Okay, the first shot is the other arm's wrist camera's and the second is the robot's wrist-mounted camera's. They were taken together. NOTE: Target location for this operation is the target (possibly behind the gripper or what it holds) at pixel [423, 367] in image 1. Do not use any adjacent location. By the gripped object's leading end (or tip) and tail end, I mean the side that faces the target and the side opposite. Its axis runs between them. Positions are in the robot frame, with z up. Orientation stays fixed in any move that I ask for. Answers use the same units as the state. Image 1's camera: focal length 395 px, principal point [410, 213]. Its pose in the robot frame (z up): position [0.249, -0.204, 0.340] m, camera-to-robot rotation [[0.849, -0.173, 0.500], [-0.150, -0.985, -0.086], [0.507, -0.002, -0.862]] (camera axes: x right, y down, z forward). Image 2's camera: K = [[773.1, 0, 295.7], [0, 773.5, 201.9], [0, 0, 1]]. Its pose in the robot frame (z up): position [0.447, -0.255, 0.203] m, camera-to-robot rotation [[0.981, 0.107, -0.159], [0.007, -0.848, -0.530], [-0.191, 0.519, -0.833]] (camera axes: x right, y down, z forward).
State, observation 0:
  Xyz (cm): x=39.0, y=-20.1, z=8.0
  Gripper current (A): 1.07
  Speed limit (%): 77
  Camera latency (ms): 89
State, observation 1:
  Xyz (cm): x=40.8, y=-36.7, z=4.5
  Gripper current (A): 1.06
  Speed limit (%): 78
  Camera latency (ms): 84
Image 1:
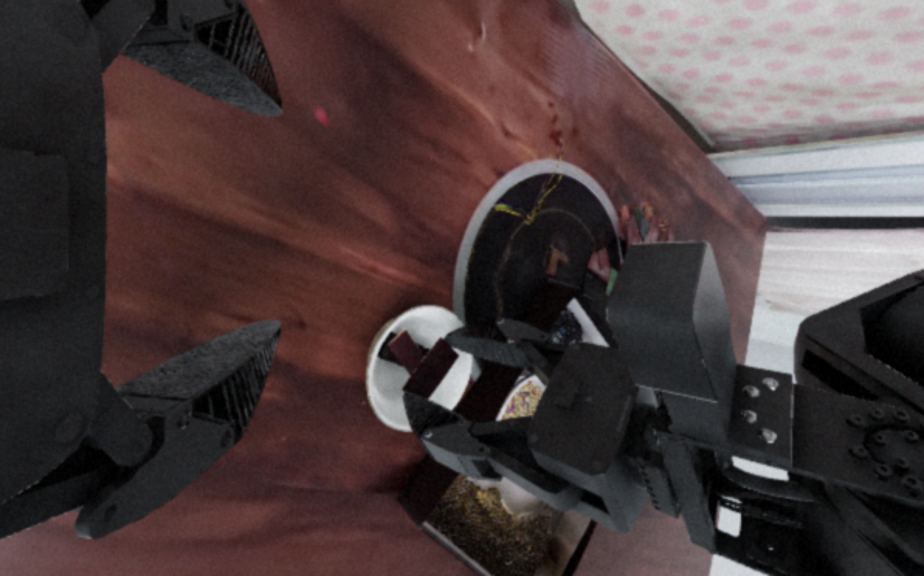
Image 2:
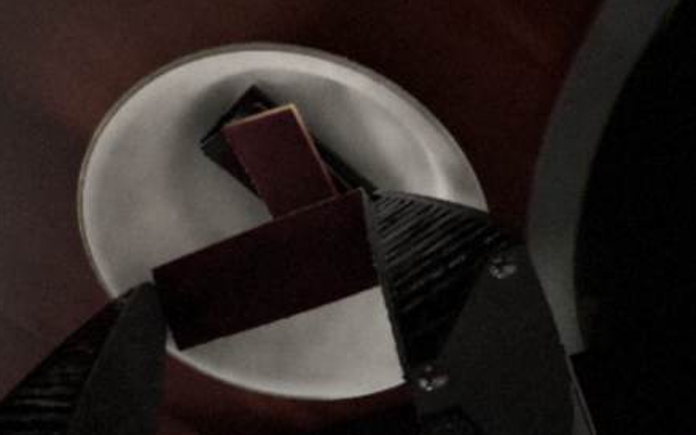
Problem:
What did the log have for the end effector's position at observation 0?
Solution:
x=39.0, y=-20.1, z=8.0
